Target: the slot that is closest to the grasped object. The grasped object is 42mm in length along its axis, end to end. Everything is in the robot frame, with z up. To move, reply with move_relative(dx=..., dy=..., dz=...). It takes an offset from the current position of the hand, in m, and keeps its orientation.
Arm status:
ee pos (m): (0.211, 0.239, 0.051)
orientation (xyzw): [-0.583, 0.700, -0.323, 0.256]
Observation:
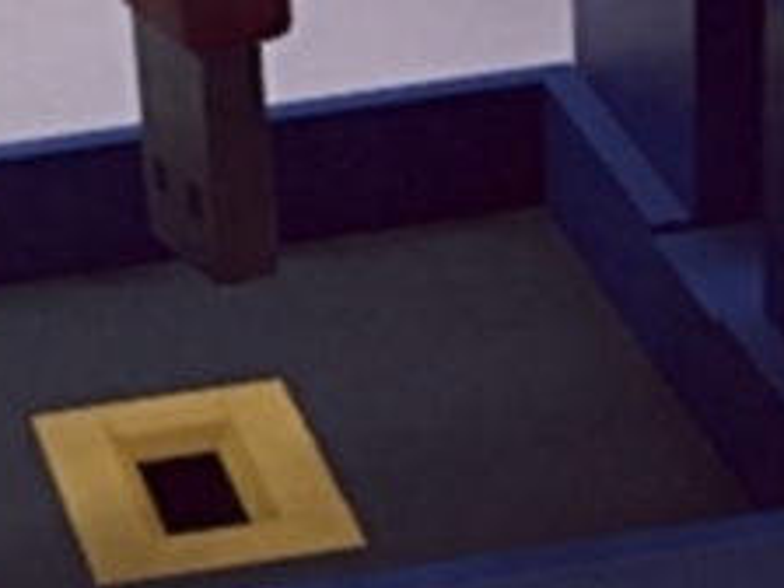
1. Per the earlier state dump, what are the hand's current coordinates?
(0.211, 0.239, 0.051)
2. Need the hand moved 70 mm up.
move_relative(dx=0.000, dy=0.000, dz=0.070)
